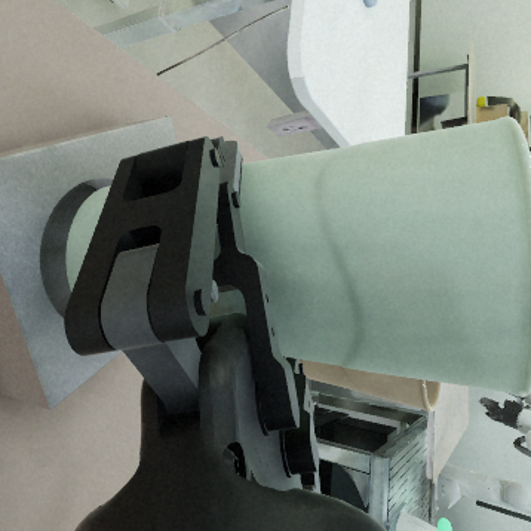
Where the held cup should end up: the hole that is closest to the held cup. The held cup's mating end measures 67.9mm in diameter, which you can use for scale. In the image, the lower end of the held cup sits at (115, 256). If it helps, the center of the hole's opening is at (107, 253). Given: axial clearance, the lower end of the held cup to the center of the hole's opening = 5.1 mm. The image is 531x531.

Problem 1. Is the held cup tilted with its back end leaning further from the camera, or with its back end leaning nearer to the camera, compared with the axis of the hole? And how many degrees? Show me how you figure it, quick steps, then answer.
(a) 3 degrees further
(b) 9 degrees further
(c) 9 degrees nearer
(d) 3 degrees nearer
Leading end at (115, 256)
50 mm back along its center line: (211, 255)
If it were straight, that would be at (202, 259)
The difference has a component of 10.4 px further from the camera
At about 1.4 px/mm, that's 10.4 / 1.4 = 7.4 mm
Its back end leans asin(7.4 / 50) = 9° that way, so its leading end points nearer to the camera
So: b

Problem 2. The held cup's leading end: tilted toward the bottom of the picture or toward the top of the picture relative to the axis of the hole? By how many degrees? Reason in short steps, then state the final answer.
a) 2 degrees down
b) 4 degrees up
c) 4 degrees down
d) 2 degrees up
Leading end at (115, 256)
50 mm back along its center line: (211, 255)
If it were straight, that would be at (202, 259)
The difference has a component of 4.9 px toward the top of the picture
At about 2.42 px/mm, that's 4.9 / 2.42 = 2.0 mm
Its back end leans asin(2.0 / 50) = 2° that way, so its leading end points toward the bottom of the picture
So: a
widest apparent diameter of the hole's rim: 153 px
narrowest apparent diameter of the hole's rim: 118 px
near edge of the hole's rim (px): (40, 250)
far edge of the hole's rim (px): (158, 256)
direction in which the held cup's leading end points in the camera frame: [-0.92, 0.04, 0.39]
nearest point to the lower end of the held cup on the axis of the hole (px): (115, 254)
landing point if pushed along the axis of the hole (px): (107, 255)
